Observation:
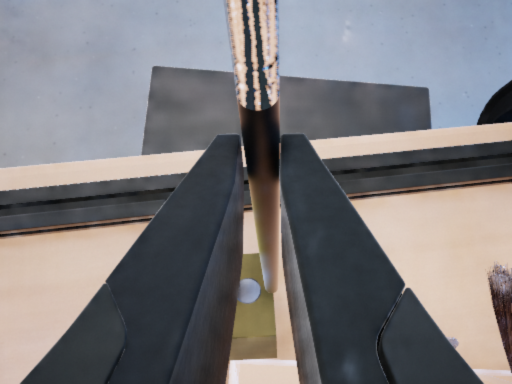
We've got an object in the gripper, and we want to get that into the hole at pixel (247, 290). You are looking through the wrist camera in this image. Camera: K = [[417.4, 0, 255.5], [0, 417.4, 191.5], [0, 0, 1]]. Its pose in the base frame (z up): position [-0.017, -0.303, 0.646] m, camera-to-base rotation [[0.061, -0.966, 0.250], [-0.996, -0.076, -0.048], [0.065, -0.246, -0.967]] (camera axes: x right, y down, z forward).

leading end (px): [271, 287]
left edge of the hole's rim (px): [235, 292]
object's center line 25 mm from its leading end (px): [270, 266]
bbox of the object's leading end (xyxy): [264, 280, 278, 294]
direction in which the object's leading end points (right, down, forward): [0.05, 0.46, 0.89]
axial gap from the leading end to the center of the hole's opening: 2.1 mm
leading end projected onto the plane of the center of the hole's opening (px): [271, 289]
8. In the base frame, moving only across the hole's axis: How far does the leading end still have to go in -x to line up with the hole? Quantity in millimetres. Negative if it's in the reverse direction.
1.0
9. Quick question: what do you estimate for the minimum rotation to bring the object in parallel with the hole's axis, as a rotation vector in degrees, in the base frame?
[0, 4, -1]
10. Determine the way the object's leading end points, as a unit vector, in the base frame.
[-0.22, -0.13, -0.97]
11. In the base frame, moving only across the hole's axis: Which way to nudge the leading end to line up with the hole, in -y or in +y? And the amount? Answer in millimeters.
8.6 mm +y
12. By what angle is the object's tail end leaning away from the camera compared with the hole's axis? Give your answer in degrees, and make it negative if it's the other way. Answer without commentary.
-4
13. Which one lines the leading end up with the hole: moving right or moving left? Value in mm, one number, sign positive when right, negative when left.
-8.7
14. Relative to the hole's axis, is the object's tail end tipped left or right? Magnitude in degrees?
1 degree left
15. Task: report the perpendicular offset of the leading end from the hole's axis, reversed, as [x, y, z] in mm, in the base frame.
[-1.0, 8.6, -0.9]
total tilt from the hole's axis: 4 degrees
